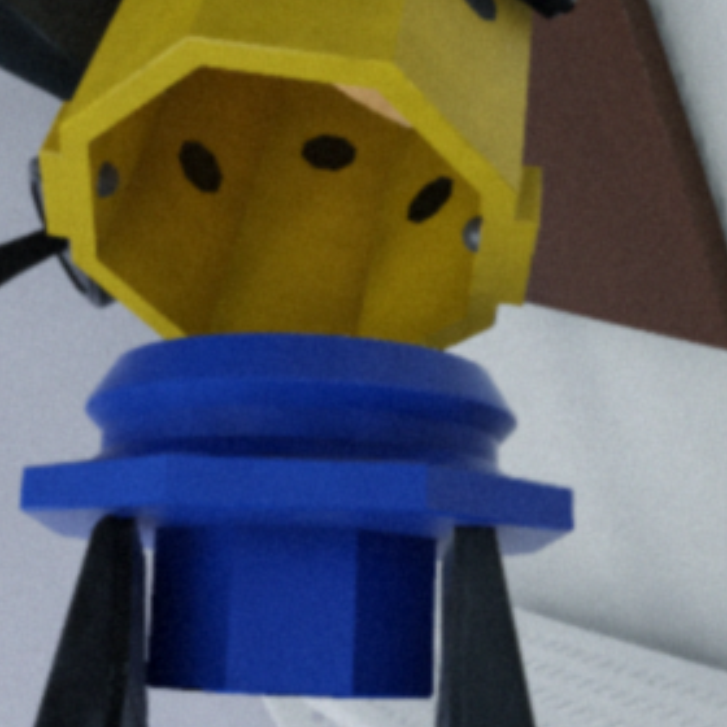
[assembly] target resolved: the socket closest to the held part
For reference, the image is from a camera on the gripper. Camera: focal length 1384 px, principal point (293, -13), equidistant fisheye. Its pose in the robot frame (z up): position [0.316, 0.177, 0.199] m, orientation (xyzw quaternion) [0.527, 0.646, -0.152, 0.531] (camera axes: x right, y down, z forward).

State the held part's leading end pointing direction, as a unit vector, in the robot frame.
[-0.48, -0.69, -0.54]

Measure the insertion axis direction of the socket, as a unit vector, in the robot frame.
[0.00, -0.75, -0.67]

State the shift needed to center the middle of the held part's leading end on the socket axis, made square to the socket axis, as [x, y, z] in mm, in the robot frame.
[-0.7, -3.6, 4.0]

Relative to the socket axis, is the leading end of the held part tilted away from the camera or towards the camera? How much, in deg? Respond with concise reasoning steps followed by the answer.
If it were straight, the held part would be seen about 50° from end-on
It's seen about 78° from end-on
Its rear end leans 78 - 50 = 28° away from the camera, so its leading end points towards the camera
=> Towards, 28°
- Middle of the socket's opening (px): (281, 233)
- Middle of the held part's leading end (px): (302, 378)
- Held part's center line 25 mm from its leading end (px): (291, 650)
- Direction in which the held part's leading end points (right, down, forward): [0.04, -0.88, 0.48]
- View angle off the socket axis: 45°
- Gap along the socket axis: 18.7 mm
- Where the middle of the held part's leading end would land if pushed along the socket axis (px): (334, 240)
